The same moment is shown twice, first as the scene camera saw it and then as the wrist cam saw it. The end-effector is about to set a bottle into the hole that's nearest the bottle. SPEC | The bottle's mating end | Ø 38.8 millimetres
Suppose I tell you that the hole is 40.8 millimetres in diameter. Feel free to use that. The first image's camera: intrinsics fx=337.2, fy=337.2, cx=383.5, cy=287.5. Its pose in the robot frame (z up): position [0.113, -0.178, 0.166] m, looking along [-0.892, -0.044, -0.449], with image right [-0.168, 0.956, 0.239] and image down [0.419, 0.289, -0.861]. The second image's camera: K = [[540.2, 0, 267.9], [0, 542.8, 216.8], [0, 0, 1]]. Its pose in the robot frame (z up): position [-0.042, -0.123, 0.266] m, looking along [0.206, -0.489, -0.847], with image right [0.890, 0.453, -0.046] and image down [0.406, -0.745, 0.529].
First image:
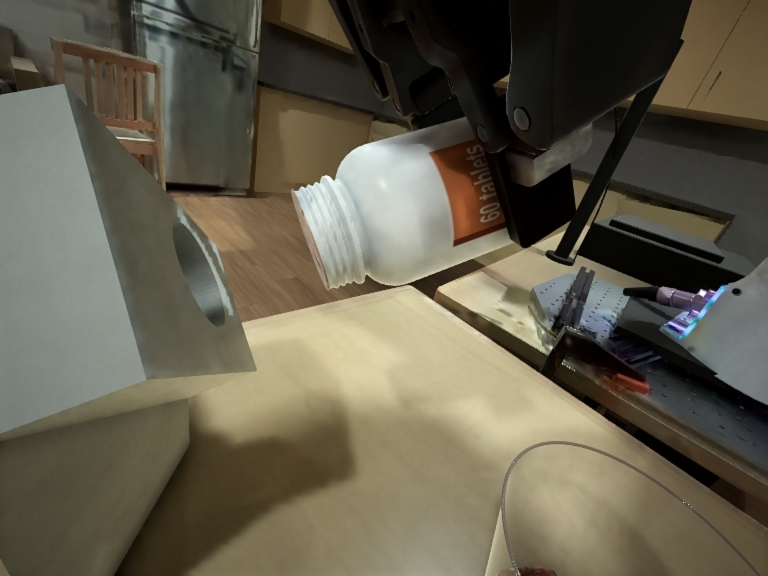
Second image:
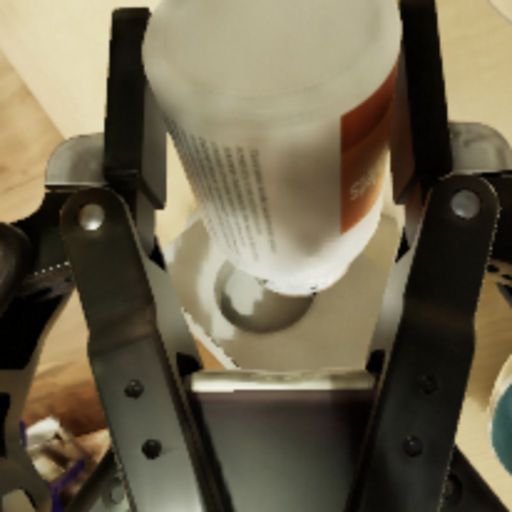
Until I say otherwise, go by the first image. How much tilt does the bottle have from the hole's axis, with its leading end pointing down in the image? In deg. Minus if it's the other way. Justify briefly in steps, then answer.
Leading end at (309, 241)
50 mm back along its center line: (436, 199)
If it were straight, that would be at (436, 202)
The difference has a component of 2.2 px up in the image
At about 2.7 px/mm, that's 2.2 / 2.7 = 0.8 mm
Its tail end leans asin(0.8 / 50) = 1° that way, so its leading end points down in the image
So: +1
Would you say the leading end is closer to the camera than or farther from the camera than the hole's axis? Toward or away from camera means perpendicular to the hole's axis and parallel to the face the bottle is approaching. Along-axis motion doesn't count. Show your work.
The first image: leading end at (309, 241), hole at (201, 275)
The second image: leading end at (297, 246), hole at (264, 284)
Let g be the gap along the axis, d the offset away from the first image's camera, and s the offset downward in the first image
s ≈ 0.0 mm
In the first image it looks 35.0 mm out along the axis: 0.98 g + 0.22 d = 35.0
In the second image it looks 13.4 mm across the axis (right is positive): -0.77 d + 0.63 s = 13.4
Solving: g = 39.6 mm, d = -17.4 mm
So: closer
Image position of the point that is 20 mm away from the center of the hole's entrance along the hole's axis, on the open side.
(256, 258)
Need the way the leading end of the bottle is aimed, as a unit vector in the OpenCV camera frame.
[-0.91, 0.35, -0.22]
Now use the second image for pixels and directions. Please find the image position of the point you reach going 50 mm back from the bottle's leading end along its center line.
(283, 144)
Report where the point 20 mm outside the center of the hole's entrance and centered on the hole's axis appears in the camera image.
(258, 259)
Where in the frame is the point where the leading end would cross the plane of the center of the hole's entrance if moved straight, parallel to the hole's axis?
(304, 300)
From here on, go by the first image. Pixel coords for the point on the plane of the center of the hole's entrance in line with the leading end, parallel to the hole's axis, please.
(188, 279)
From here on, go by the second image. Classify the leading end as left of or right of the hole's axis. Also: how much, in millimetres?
right, 14.1 mm
